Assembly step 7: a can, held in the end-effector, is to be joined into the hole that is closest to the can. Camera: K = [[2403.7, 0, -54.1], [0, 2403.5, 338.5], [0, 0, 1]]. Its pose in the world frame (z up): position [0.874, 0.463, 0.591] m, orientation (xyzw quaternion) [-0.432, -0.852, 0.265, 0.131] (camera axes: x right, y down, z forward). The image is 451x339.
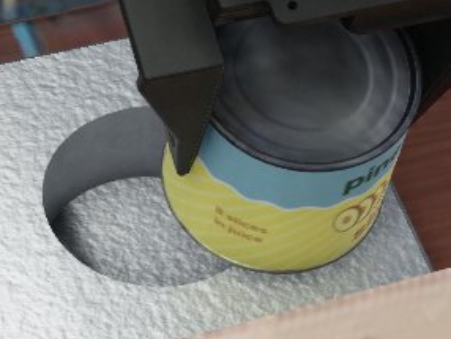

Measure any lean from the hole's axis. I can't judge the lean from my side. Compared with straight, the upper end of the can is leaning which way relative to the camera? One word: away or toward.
toward
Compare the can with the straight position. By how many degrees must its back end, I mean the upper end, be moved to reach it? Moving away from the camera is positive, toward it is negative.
+6°
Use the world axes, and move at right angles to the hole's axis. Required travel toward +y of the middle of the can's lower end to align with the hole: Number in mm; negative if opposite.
-26
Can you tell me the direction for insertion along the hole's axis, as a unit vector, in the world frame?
[0.00, 0.00, -1.00]
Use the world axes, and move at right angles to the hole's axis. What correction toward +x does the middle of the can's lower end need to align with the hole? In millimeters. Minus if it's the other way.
21
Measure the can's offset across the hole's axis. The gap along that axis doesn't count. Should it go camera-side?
Yes.
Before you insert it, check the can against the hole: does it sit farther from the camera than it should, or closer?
Farther
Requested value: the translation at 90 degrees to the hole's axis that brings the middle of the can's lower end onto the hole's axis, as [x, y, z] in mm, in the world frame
[21.5, -25.7, 0.0]
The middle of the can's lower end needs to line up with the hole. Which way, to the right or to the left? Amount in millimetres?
Left, 33 mm
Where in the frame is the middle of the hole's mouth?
(155, 194)
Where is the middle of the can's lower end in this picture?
(272, 176)
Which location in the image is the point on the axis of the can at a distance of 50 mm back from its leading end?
(300, 79)
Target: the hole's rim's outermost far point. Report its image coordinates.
(168, 107)
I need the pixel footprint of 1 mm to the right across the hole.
3.5
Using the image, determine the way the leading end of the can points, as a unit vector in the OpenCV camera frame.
[-0.03, 0.46, 0.89]
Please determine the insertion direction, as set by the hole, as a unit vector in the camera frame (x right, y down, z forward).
[0.01, 0.56, 0.83]
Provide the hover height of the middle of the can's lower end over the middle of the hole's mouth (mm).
5 mm
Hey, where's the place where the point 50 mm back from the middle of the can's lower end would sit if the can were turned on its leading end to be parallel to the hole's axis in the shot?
(291, 61)
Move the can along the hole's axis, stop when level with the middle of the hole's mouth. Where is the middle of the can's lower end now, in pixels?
(270, 187)
